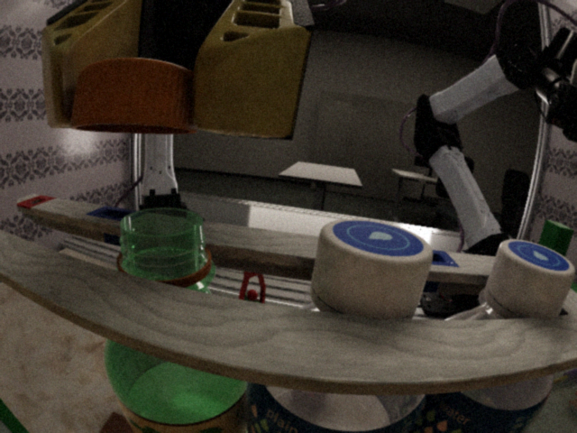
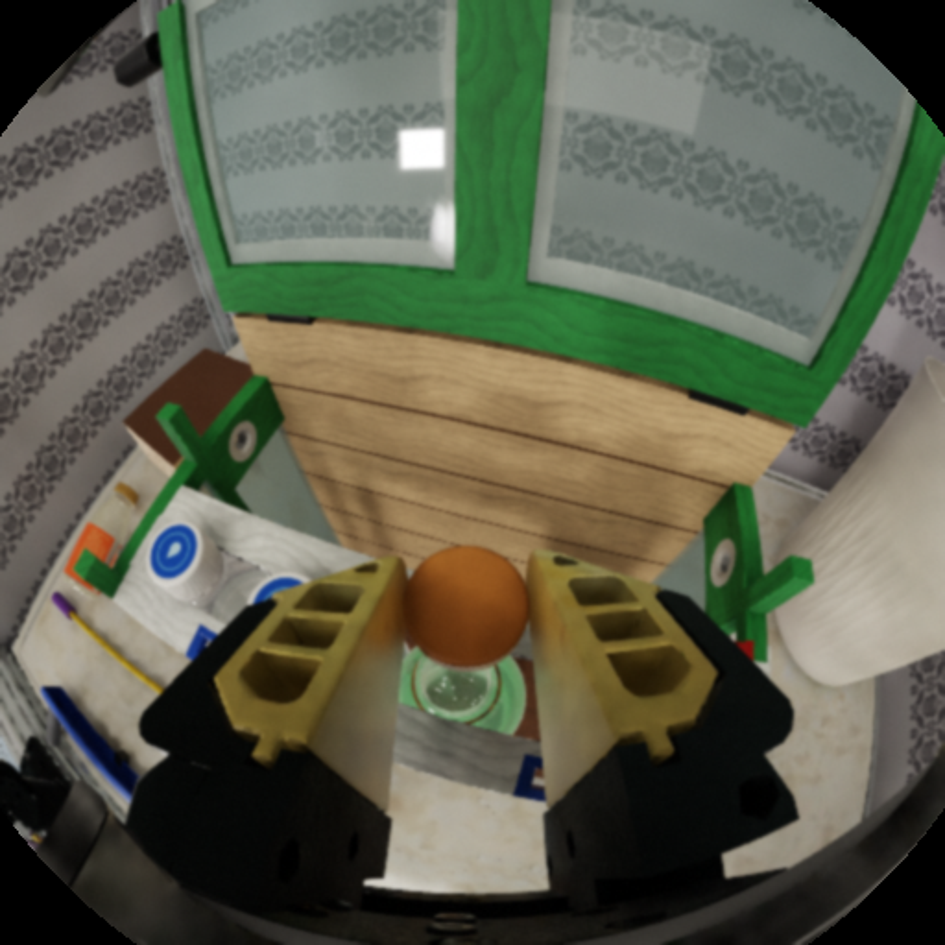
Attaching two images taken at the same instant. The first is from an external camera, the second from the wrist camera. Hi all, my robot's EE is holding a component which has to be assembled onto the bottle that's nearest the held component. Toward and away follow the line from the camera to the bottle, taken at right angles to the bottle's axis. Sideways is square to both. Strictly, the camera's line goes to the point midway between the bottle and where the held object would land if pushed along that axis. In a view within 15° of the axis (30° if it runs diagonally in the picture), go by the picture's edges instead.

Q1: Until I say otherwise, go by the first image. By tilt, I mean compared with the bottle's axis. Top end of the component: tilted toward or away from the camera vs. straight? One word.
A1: away
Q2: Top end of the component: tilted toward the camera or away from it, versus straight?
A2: Away
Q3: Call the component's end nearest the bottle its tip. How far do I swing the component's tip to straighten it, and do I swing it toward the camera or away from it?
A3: 5.0°, away from the camera
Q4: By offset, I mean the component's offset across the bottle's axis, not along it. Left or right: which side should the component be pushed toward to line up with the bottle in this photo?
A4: right
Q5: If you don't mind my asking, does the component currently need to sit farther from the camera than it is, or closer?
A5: farther
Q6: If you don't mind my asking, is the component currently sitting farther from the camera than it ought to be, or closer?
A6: closer
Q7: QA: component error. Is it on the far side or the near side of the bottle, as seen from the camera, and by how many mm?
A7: Near side, 11.3 mm
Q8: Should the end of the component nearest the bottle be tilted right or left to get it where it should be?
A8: right
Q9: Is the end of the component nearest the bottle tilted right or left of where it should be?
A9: left
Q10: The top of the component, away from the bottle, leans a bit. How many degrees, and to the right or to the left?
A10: 2.9° to the right
